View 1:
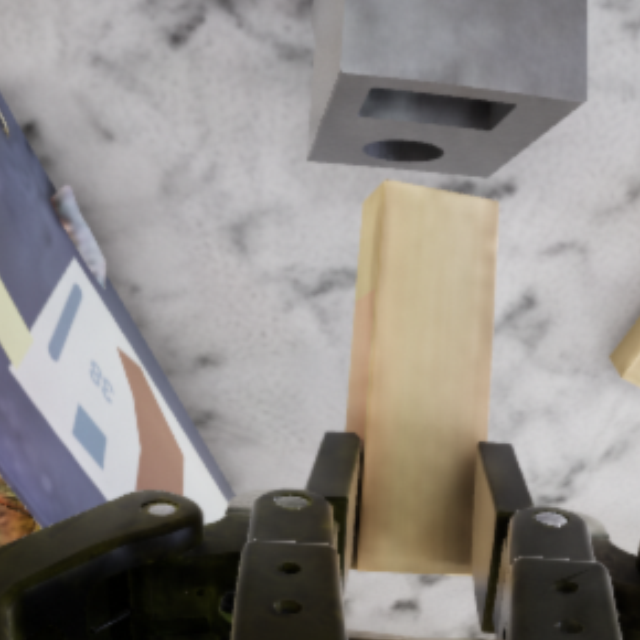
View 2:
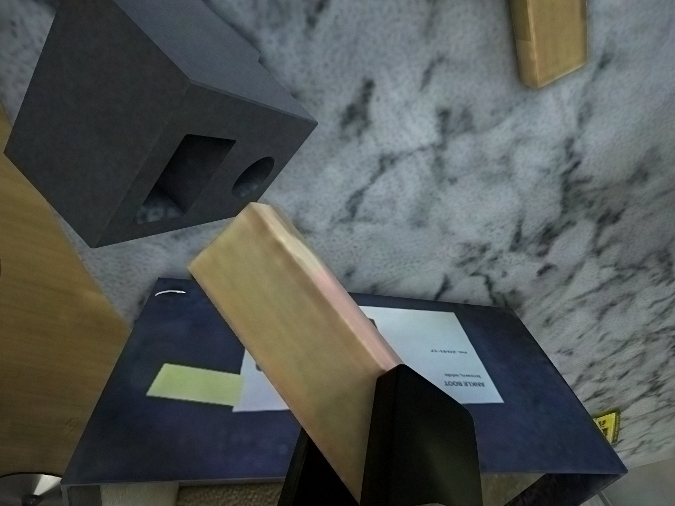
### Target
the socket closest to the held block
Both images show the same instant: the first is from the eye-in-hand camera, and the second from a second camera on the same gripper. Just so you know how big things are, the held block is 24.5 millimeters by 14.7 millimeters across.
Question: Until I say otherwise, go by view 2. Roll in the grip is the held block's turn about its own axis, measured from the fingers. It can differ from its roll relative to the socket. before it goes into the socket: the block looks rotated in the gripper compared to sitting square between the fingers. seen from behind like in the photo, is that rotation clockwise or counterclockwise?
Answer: clockwise
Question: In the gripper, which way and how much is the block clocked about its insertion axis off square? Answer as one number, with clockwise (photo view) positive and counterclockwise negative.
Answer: 18°
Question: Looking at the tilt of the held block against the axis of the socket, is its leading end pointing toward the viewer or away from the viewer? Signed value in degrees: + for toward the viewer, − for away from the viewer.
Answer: -5
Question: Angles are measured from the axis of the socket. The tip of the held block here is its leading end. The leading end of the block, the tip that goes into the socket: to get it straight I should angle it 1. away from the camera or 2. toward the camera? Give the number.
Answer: 2
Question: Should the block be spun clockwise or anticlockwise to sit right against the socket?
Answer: anticlockwise
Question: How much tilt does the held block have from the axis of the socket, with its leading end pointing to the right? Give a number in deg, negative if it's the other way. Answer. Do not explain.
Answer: 6
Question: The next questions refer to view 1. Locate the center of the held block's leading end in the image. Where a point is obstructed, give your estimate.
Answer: [430, 200]
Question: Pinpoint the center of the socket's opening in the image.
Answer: [435, 110]
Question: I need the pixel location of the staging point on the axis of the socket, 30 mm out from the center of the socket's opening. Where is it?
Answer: [428, 250]
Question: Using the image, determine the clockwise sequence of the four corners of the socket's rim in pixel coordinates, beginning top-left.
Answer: [371, 87], [518, 104], [490, 130], [356, 116]
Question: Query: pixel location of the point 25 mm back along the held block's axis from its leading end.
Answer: [422, 319]
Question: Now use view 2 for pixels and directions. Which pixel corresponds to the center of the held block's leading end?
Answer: [233, 234]
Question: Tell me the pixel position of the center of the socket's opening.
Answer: [185, 181]
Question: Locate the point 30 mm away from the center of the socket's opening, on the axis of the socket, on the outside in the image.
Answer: [262, 262]
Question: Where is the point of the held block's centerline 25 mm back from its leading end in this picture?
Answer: [292, 310]
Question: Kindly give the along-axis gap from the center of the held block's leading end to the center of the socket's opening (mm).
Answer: 19.6 mm
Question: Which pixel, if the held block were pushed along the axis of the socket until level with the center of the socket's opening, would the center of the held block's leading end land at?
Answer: [183, 181]
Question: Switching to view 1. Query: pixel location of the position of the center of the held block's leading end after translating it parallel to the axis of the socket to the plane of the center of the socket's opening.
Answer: [434, 109]
